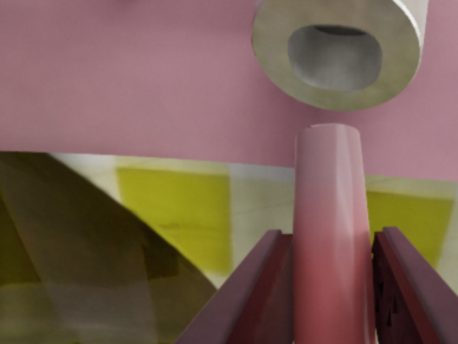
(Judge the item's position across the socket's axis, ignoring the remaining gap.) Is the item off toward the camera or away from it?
away

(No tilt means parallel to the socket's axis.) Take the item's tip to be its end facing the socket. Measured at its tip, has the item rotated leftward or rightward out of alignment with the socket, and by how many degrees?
Leftward, 10°

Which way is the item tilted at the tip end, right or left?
Left

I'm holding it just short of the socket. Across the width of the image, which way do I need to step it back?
To the left.

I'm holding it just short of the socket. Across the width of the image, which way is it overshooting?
To the right.

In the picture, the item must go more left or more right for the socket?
More left
